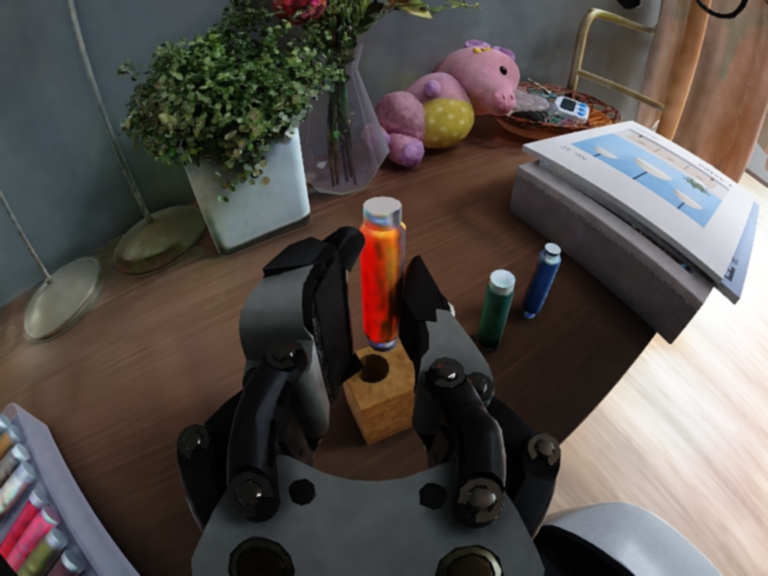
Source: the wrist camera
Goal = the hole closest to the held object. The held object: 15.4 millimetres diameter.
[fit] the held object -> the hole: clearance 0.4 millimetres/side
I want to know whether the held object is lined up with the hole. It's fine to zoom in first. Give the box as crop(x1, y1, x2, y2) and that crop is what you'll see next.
crop(260, 230, 480, 450)
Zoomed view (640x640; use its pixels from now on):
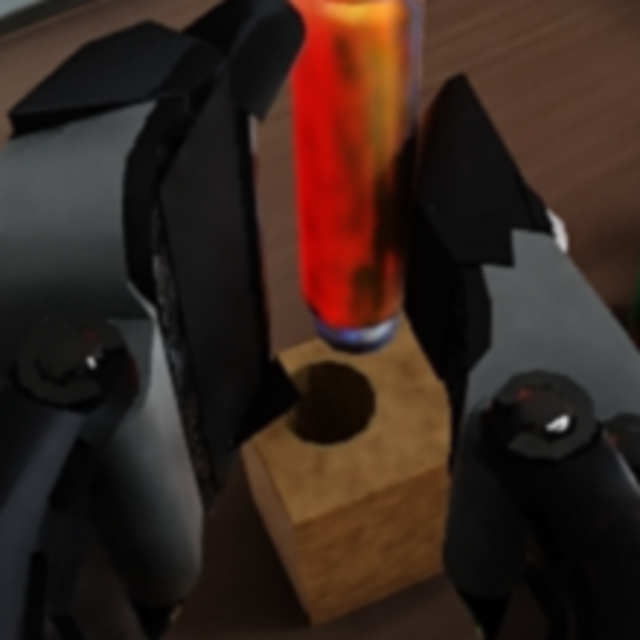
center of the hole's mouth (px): (326, 402)
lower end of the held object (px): (356, 323)
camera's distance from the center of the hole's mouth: 17.1 cm
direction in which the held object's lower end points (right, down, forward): [0.00, 0.77, 0.64]
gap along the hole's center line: 21.8 mm
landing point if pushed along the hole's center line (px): (360, 400)

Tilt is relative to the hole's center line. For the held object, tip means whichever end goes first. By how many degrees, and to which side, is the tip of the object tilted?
1.9° to the left

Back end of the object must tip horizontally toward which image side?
Left

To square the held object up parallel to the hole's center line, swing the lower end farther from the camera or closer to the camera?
farther

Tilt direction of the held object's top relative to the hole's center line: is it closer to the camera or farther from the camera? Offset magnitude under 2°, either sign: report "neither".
farther

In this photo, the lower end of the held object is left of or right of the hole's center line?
right
